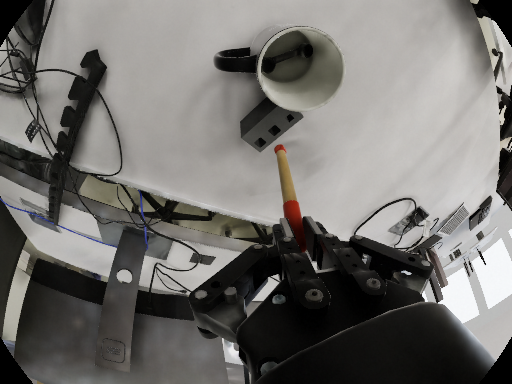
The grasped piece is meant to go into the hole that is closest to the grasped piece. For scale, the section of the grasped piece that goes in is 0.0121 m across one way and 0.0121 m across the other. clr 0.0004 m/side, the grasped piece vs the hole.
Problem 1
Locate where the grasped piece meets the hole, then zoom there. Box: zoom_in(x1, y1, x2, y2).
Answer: zoom_in(250, 70, 350, 170)
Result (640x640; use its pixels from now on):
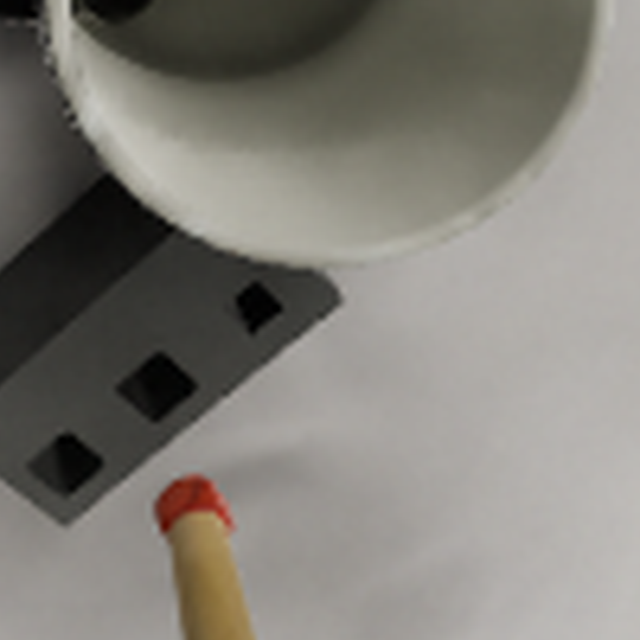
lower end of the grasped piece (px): x=190, y=495
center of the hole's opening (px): x=157, y=388
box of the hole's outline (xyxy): [112, 349, 201, 425]
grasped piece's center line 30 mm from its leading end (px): x=211, y=600
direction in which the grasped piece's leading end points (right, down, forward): [-0.04, -0.76, 0.64]
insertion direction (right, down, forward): [-0.09, -0.74, 0.67]
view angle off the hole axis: 32.1°
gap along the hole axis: 27.8 mm
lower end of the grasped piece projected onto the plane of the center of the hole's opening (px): x=166, y=418
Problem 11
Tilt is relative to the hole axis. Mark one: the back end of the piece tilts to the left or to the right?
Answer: left
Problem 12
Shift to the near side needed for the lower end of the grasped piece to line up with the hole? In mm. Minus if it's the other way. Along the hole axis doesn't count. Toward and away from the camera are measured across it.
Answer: 7.7
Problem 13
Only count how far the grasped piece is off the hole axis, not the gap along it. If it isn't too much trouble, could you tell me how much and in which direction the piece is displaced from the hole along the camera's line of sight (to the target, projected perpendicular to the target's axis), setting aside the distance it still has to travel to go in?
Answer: 7.7 mm away from the camera
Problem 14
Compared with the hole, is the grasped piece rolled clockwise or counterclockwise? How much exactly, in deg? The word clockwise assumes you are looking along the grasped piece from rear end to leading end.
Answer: Can't tell exactly from this view: probably between 35.0° clockwise and 5.0° clockwise. I'd look again from closer, or from another side.
